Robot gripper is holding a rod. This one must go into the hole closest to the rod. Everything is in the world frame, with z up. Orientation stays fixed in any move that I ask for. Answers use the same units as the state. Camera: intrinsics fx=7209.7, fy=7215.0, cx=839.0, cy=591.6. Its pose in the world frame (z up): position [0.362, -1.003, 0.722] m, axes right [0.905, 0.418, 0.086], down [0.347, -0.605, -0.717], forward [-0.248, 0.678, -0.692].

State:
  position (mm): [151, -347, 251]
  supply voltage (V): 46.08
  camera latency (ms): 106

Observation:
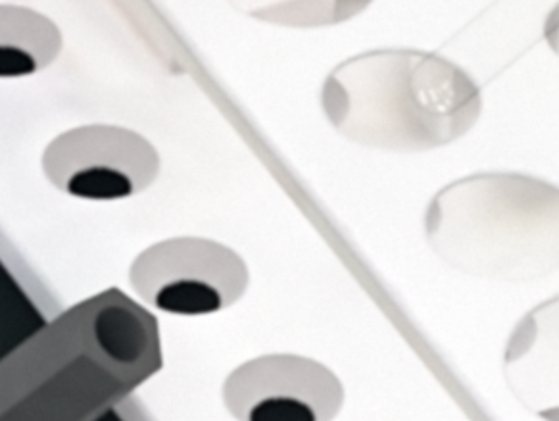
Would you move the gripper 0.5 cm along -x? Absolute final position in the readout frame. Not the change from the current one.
[146, -347, 251]
